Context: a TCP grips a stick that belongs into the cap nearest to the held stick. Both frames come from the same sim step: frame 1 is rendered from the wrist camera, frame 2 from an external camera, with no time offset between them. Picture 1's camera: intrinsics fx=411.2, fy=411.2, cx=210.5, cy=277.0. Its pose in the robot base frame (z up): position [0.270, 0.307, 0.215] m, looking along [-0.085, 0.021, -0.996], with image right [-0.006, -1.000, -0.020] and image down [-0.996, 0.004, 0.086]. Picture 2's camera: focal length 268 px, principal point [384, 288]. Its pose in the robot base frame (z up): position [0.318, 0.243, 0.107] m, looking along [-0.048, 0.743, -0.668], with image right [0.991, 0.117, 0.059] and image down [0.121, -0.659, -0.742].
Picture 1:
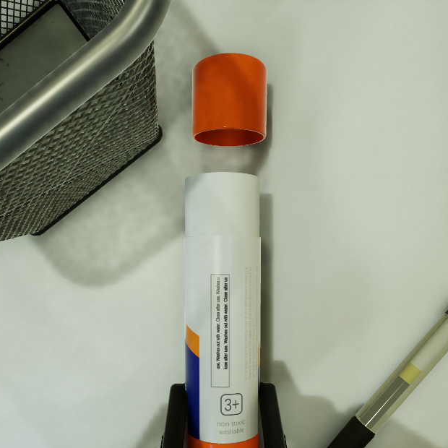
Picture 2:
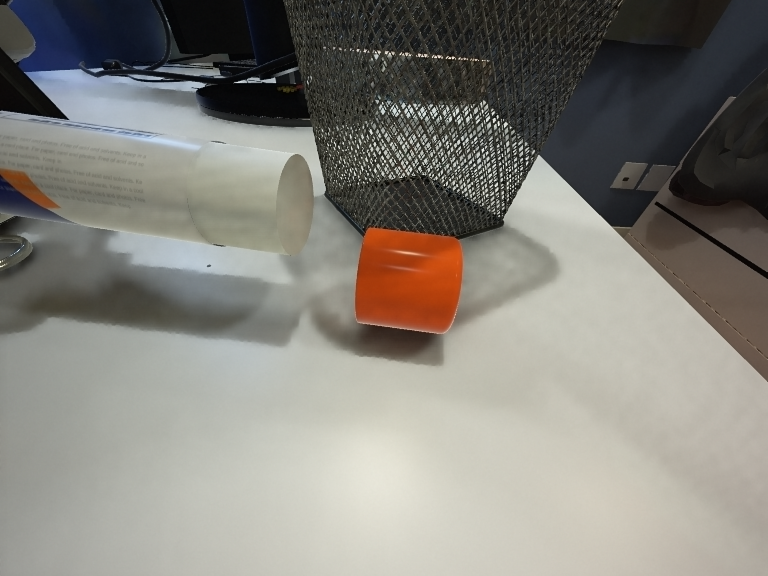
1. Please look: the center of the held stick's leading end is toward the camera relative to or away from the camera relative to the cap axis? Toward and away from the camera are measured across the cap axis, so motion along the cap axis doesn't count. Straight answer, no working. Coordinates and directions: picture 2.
toward
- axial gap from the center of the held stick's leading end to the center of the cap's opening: 17.8 mm
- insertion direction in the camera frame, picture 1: [0.01, -1.00, -0.09]
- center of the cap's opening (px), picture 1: [228, 138]
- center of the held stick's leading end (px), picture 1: [222, 179]
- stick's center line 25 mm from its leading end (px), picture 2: [203, 193]
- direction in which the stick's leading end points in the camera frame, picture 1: [0.00, -1.00, -0.05]
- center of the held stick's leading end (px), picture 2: [298, 207]

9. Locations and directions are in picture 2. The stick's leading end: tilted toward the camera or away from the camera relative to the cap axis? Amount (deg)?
away, 2 degrees
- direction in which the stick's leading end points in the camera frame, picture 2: [0.99, 0.15, -0.03]
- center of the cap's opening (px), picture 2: [364, 275]
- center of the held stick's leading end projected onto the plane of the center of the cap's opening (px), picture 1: [222, 124]

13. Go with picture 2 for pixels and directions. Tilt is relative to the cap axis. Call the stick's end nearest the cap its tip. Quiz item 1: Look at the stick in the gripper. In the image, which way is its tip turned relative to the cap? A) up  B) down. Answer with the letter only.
B

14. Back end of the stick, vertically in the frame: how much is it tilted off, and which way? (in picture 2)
2°, up
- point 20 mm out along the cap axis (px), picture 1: [228, 192]
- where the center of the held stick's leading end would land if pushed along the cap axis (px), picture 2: [366, 215]

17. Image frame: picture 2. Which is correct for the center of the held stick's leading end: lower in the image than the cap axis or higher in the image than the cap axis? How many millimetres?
higher, 16.1 mm
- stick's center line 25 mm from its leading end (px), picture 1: [222, 254]
